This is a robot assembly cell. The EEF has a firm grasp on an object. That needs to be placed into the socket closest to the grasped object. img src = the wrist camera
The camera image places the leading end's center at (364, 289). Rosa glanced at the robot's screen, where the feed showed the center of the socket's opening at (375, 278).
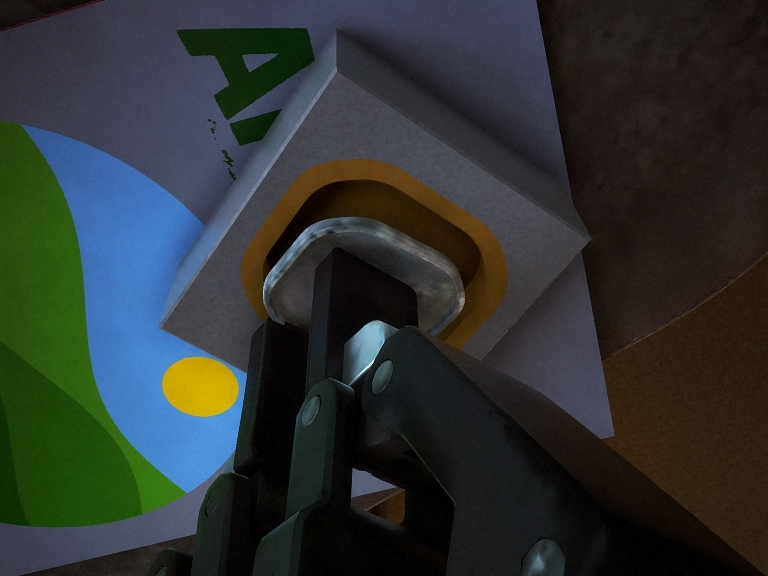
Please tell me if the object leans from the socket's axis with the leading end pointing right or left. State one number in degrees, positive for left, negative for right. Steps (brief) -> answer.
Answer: Leading end at (364, 289)
10 mm back along its center line: (367, 323)
If it were straight, that would be at (365, 314)
The difference has a component of 1.3 px right
At about 4.97 px/mm, that's 1.3 / 4.97 = 0.3 mm
Its rear end leans asin(0.3 / 10) = 2° that way, so its leading end points left
So: +2
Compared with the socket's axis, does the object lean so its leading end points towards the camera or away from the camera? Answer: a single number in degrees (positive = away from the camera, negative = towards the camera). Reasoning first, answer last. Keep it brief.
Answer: If it were straight, the object would be seen about 31° from end-on
It's seen about 43° from end-on
Its rear end leans 43 - 31 = 12° away from the camera, so its leading end points towards the camera
So: -12
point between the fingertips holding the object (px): (334, 310)
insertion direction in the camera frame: [-0.05, -0.51, 0.86]
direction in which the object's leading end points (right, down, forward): [-0.08, -0.68, 0.73]
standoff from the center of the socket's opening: 4.5 mm
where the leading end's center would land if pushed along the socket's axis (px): (363, 279)
